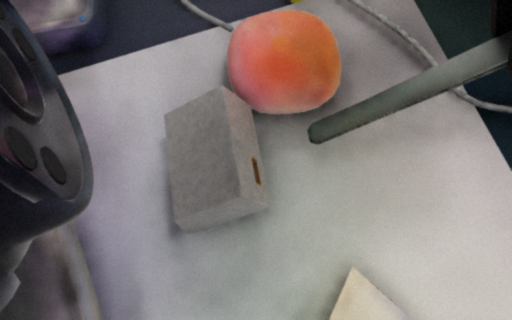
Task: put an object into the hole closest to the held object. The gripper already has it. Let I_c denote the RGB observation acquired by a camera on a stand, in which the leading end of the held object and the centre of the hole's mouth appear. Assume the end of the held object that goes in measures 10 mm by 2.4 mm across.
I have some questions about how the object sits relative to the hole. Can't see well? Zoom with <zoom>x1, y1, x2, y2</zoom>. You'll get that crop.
<zoom>210, 40, 410, 240</zoom>
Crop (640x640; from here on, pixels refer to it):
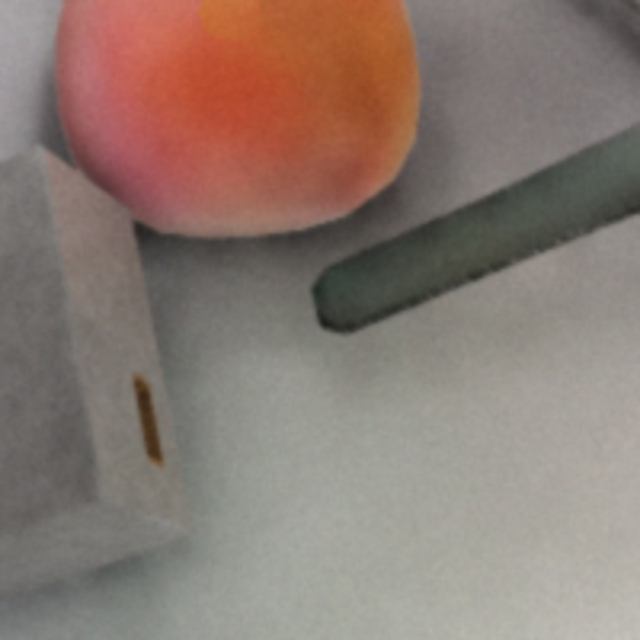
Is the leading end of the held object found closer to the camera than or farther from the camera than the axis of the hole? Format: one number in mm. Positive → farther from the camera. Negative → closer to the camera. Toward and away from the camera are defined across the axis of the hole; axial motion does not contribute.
1.4
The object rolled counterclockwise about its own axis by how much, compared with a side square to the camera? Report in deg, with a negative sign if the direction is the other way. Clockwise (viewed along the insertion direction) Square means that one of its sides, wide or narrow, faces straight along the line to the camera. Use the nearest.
-35
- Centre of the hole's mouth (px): (147, 419)
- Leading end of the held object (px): (318, 308)
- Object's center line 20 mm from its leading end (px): (462, 244)
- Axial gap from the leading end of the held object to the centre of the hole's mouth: 27.7 mm
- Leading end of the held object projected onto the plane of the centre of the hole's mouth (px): (137, 383)
